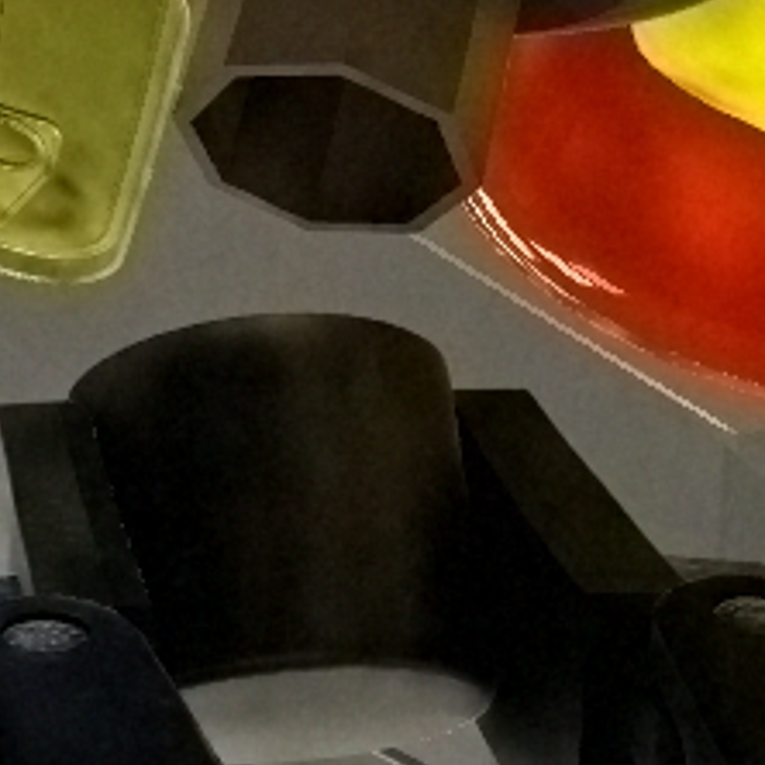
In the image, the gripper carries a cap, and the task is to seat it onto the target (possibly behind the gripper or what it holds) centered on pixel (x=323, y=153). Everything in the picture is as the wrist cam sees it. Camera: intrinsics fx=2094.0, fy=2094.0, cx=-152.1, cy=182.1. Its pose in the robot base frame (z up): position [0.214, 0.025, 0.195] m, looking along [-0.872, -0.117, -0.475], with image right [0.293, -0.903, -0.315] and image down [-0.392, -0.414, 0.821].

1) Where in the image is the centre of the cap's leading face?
[253, 389]
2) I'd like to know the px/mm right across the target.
12.5
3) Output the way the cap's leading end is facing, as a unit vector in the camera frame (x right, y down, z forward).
[-0.02, -0.88, 0.48]
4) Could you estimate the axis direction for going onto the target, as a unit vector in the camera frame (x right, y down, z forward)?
[0.32, -0.82, 0.48]
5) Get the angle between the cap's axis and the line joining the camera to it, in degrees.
68 degrees
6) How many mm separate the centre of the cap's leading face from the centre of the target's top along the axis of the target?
19.8 mm
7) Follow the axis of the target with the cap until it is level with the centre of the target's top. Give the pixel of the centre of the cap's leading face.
[305, 186]
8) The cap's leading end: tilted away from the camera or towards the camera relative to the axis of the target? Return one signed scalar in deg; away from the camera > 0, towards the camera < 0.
-3
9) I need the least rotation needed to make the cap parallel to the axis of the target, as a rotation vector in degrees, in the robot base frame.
[-19, -4, 0]
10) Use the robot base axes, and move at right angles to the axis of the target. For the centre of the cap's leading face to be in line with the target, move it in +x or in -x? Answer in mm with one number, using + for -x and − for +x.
-5.4
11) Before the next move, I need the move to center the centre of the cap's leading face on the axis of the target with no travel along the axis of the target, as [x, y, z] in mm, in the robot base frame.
[5.4, 1.3, 0.0]
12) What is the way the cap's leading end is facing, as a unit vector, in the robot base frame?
[-0.08, 0.33, -0.94]
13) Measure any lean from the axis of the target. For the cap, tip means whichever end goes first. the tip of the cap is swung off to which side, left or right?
left
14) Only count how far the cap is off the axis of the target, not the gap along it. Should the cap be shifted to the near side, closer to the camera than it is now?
Yes
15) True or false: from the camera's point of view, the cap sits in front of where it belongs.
False
